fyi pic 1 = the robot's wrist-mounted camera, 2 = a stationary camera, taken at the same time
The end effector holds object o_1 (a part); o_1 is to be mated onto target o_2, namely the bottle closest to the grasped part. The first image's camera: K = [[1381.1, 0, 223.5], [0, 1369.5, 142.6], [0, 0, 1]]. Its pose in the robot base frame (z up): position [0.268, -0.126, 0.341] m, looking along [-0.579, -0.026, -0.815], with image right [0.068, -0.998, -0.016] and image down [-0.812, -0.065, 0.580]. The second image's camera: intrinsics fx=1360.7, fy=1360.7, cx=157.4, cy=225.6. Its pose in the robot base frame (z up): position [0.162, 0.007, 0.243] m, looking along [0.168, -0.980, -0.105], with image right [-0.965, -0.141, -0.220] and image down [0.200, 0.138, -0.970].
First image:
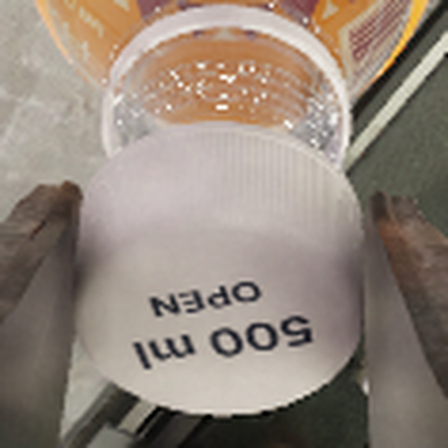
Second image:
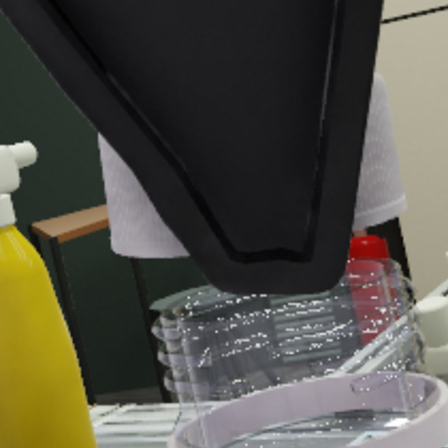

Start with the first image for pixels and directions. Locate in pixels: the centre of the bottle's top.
(220,194)
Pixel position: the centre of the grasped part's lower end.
(220,230)
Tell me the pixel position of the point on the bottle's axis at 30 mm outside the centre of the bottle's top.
(215,389)
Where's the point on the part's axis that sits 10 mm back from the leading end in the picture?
(218,297)
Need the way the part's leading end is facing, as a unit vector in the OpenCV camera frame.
[0.02, -0.64, 0.77]
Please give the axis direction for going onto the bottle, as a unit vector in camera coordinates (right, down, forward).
[0.02, -0.58, 0.81]
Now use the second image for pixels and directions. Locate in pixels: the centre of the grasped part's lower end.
(258,227)
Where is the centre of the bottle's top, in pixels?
(273,289)
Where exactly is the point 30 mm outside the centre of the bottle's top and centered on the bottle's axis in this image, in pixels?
(210,0)
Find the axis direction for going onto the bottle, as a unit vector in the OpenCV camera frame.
[0.22, 0.97, 0.10]
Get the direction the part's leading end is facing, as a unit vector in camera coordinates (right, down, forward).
[0.15, 0.98, 0.12]
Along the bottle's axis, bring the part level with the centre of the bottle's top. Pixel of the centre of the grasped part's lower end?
(271,289)
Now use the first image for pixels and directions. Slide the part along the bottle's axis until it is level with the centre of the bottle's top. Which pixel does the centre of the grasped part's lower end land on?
(221,193)
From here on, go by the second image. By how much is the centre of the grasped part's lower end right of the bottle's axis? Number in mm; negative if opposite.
-0.2
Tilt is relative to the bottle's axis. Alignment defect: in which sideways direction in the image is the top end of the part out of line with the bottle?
Right
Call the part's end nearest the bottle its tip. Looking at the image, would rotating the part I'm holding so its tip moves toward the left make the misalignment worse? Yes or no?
Yes
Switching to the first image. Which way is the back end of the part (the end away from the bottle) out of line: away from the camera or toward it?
Away from the camera
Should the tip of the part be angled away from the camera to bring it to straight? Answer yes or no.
yes
